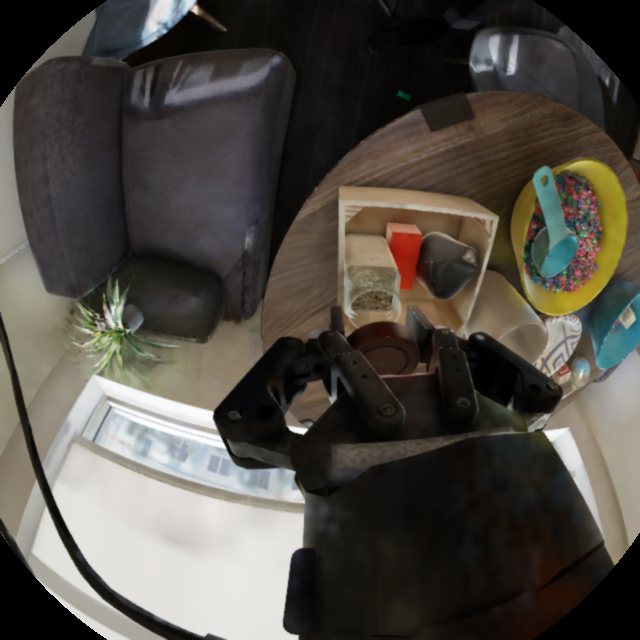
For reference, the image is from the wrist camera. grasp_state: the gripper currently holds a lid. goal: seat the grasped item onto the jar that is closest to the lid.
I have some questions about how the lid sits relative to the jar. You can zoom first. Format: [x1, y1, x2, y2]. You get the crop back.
[290, 260, 430, 400]
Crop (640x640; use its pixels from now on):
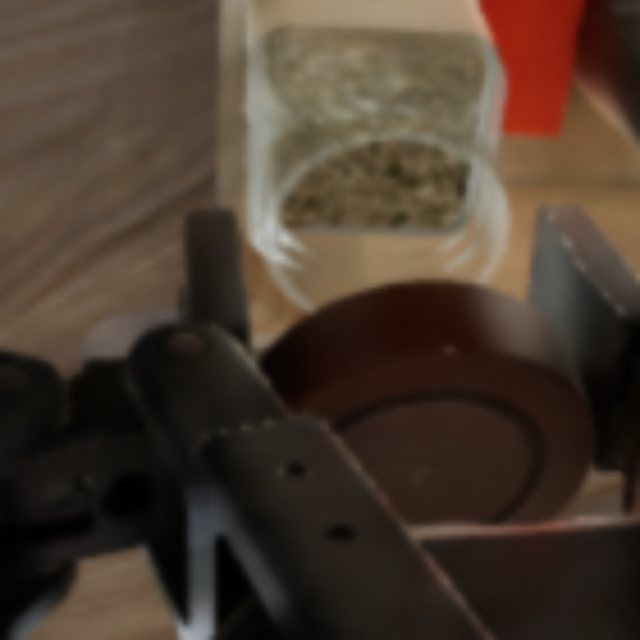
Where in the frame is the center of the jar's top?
[387, 236]
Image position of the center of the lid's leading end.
[408, 407]
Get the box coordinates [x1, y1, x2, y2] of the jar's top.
[264, 128, 508, 331]
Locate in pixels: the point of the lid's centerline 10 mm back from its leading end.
[419, 465]
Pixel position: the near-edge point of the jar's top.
[368, 130]
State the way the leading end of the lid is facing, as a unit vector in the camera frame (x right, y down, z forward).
[0.02, -0.65, 0.76]
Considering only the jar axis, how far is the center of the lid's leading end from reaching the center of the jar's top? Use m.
0.0374 m
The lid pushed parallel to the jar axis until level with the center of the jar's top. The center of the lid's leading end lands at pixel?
[381, 235]
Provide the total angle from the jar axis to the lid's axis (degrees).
3
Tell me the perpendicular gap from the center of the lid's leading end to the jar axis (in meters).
0.0009
